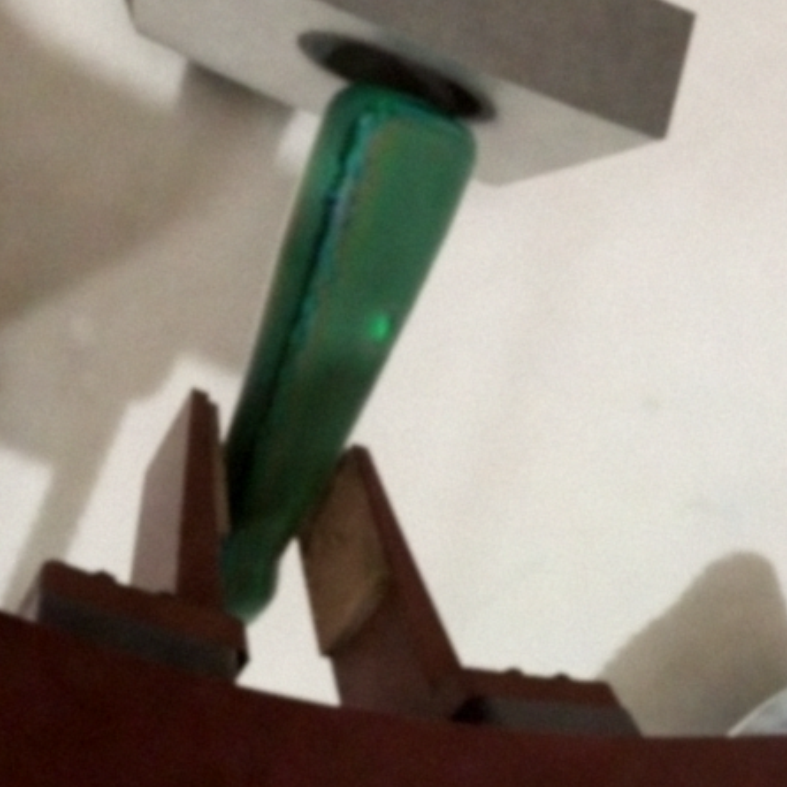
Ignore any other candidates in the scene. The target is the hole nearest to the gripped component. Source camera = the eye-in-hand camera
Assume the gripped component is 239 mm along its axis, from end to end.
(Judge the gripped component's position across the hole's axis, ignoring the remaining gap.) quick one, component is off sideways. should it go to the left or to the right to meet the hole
to the left
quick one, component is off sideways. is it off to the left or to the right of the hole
to the right
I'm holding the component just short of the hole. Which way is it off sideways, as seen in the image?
Right.
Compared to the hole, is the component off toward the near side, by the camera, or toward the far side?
Toward the far side, 7.8 mm.
